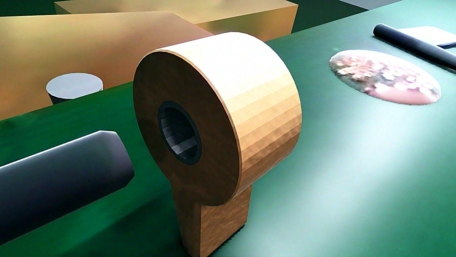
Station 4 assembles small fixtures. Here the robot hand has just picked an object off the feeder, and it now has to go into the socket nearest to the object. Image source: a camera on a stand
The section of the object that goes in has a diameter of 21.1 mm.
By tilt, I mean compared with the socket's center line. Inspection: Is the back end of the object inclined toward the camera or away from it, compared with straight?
The back end is inclined 11° away from the camera.
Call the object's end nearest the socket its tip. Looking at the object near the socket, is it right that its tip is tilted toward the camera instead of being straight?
Yes
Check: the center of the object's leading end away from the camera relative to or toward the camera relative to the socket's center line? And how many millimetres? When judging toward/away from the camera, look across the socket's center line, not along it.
3.1 mm away
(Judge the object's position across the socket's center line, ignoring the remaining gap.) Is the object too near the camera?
No
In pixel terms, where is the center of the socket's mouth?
x=178, y=133
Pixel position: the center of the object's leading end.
x=123, y=154
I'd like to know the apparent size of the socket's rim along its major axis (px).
57
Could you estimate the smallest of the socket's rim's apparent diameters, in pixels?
29
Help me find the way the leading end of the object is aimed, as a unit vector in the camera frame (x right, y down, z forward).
[0.81, -0.36, 0.47]
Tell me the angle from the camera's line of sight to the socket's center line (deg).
60
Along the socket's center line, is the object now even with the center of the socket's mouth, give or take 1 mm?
no
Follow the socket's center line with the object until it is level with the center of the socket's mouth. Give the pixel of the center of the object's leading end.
x=173, y=131
